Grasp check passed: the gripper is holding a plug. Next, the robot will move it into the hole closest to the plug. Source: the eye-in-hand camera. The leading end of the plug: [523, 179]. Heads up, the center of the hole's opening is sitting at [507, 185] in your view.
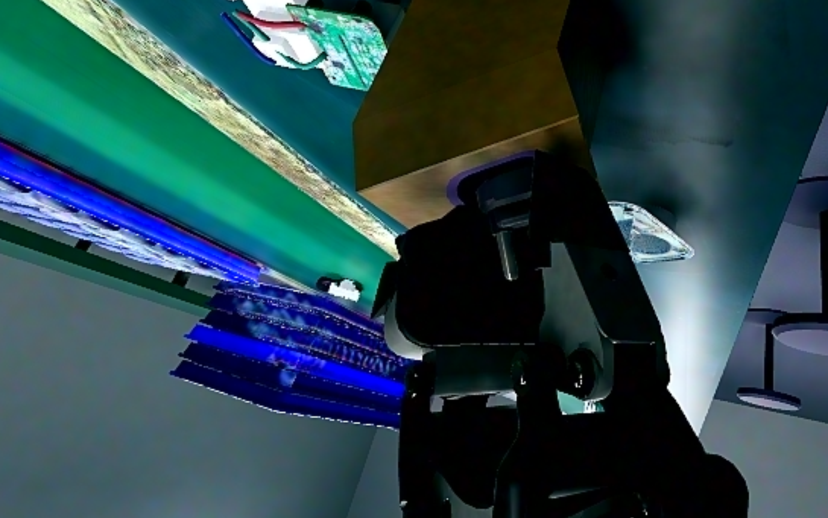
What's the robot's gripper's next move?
Tilt the plug's back end 13 deg to the near side, pivoting on its leading end. Shift the plug 5 mm left and 8 mm to the far side. Then push it straight in.
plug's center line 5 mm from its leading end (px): [527, 195]
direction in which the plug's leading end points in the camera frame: [-0.21, -0.95, 0.23]
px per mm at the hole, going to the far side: 1.5
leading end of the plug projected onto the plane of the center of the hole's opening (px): [520, 168]
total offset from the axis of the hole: 9 mm
